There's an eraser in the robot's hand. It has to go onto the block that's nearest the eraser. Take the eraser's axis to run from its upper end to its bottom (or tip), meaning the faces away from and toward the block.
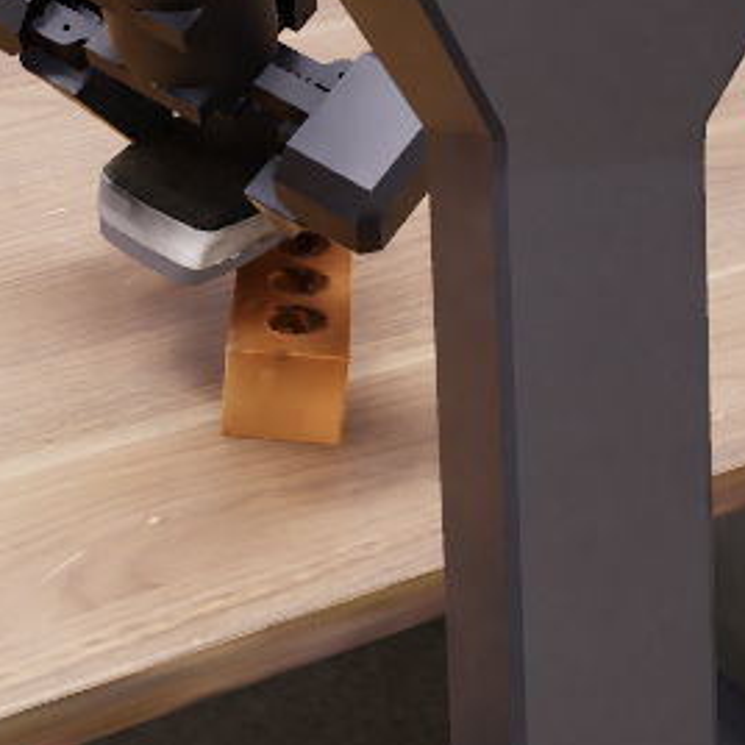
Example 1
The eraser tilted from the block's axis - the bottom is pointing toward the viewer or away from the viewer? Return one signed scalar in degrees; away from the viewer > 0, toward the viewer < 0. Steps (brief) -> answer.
Bottom at (220,212)
20 mm back along its center line: (231,168)
If it were straight, that would be at (223,166)
The difference has a component of 1.2 px toward the viewer
At about 1.26 px/mm, that's 1.2 / 1.26 = 1.0 mm
Its upper end leans asin(1.0 / 20) = 3° that way, so its bottom points away from the viewer
Final answer: 3
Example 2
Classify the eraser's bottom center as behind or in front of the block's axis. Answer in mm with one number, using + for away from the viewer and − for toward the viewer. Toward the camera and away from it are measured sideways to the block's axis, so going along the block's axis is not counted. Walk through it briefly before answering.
Bottom at (220,212), block at (293,281)
Gap along the axis ≈ 23.0 mm
Pushed straight on, it lands at (217,264)
Its miss has a component of 11.2 px away from the viewer
Scale that way ≈ 1.34 px/mm
Offset = 11.2 / 1.34 = 8.4 mm
Final answer: 8.4
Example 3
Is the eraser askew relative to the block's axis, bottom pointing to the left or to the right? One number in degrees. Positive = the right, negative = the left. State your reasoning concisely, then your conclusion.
Bottom at (220,212)
20 mm back along its center line: (231,168)
If it were straight, that would be at (223,166)
The difference has a component of 8.8 px to the right
At about 2.67 px/mm, that's 8.8 / 2.67 = 3.3 mm
Its upper end leans asin(3.3 / 20) = 9° that way, so its bottom points to the left
Final answer: -9
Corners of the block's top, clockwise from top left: (241,212), (354,221), (350,358), (225,348)
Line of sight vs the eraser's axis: 58°
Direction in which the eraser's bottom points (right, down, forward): [-0.22, 0.80, 0.55]
